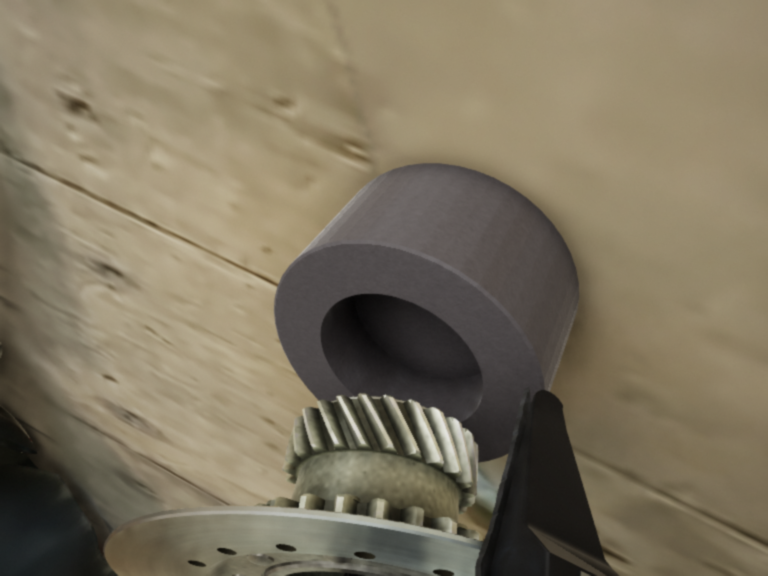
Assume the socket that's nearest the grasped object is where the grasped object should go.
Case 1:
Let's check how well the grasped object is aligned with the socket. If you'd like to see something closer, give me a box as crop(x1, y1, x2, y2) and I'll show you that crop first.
crop(140, 136, 580, 576)
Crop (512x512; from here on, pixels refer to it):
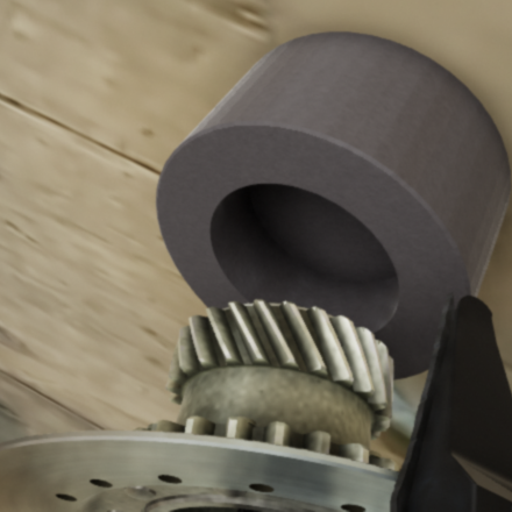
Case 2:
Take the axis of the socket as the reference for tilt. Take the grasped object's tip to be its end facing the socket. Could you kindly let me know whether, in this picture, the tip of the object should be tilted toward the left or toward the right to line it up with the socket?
The tip should be tilted toward the right.
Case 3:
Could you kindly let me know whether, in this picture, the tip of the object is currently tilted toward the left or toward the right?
The tip is tilted toward the left.
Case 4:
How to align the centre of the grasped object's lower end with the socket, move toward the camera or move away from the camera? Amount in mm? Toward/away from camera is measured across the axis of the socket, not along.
Toward, 4 mm
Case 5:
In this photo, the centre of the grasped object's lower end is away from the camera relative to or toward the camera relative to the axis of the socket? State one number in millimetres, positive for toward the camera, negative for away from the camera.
-4
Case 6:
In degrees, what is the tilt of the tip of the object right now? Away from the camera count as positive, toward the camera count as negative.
-5°
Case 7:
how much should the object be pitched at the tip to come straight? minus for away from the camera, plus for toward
-5°
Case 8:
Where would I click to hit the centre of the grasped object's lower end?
(285, 349)
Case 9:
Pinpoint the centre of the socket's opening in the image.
(300, 266)
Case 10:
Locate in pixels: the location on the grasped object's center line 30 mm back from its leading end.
(265, 488)
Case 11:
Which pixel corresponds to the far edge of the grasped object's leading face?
(259, 387)
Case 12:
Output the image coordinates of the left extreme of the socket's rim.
(212, 214)
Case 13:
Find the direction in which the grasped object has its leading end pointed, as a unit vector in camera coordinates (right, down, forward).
[0.14, -0.76, 0.63]
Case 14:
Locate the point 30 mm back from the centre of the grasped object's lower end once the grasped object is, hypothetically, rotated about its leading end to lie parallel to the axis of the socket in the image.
(220, 465)
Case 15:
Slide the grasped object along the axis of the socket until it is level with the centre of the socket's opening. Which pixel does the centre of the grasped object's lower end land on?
(319, 289)
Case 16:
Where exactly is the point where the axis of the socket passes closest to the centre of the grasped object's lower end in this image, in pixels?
(265, 324)
